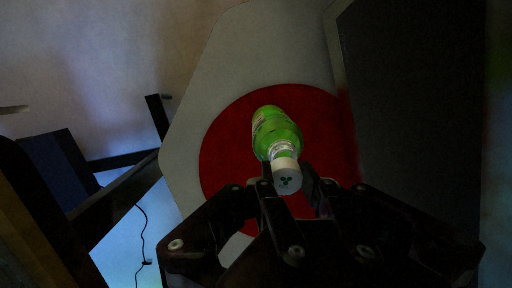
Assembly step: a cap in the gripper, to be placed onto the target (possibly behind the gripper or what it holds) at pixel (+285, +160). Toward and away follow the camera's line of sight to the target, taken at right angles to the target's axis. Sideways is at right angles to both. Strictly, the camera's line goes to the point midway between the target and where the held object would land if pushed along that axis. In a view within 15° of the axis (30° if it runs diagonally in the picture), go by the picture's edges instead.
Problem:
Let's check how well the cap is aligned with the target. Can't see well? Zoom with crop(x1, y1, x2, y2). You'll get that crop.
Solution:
crop(250, 120, 350, 220)
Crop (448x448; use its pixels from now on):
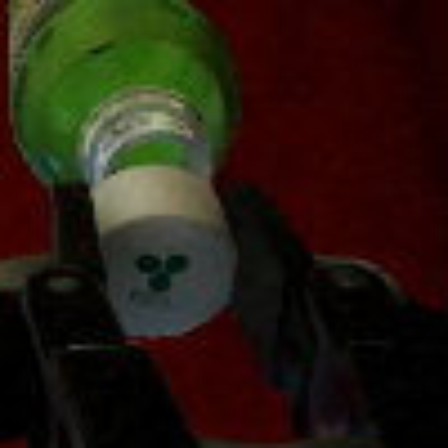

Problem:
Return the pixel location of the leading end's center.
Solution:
[147, 224]

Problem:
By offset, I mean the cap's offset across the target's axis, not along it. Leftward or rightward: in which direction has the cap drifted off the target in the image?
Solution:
Leftward

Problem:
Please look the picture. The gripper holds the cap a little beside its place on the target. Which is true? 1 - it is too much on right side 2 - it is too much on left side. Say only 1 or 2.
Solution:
2

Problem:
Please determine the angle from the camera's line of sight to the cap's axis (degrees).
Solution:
37°

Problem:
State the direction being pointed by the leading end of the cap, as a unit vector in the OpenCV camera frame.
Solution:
[-0.02, -0.47, 0.88]

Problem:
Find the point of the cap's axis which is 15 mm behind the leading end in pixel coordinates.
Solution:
[159, 271]

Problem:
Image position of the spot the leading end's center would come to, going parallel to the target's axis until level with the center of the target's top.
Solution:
[134, 186]

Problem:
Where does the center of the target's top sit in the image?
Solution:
[157, 182]
